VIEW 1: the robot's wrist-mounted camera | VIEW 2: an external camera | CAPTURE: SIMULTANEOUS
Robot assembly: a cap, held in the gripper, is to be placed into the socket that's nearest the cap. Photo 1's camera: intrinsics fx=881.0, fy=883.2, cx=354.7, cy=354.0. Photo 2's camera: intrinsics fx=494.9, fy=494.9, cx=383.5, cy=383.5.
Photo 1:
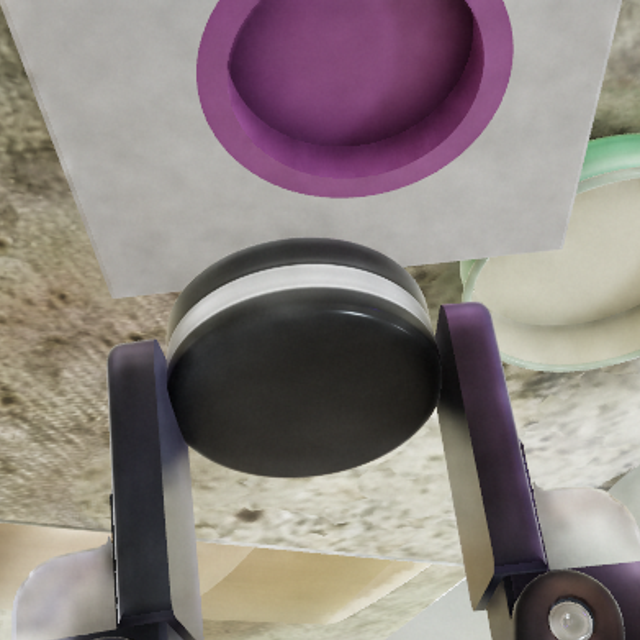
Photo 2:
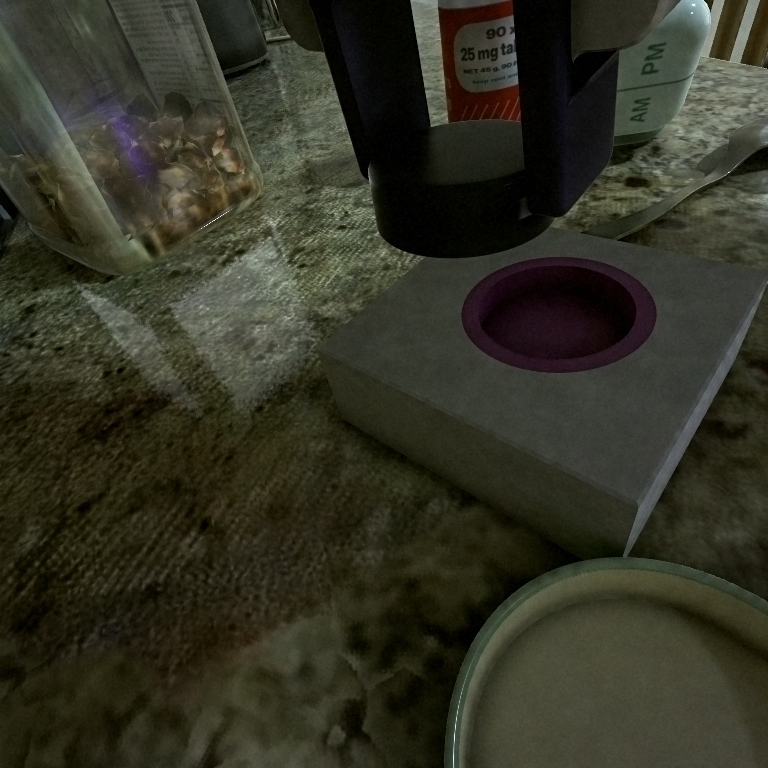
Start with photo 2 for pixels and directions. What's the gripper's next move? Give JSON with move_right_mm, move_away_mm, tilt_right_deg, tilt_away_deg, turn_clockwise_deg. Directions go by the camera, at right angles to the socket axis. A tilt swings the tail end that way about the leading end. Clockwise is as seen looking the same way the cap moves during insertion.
{"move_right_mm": 21.6, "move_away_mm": 9.2, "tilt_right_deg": -2, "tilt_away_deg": -3, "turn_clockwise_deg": 0}
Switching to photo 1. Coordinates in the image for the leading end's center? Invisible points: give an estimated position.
[299, 332]
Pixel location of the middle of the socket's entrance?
[356, 80]
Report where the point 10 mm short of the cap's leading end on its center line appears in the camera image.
[305, 383]
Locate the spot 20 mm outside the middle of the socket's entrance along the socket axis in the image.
[373, 163]
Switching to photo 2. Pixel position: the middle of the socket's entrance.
[553, 307]
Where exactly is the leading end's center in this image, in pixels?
[464, 214]
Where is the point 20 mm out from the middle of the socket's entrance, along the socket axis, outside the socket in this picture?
[557, 244]
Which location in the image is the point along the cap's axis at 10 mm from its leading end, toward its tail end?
[462, 170]
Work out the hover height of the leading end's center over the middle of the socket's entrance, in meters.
0.035
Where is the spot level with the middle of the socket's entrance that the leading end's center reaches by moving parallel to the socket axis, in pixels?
[473, 332]
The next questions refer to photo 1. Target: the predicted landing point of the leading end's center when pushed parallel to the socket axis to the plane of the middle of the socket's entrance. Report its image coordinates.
[282, 178]
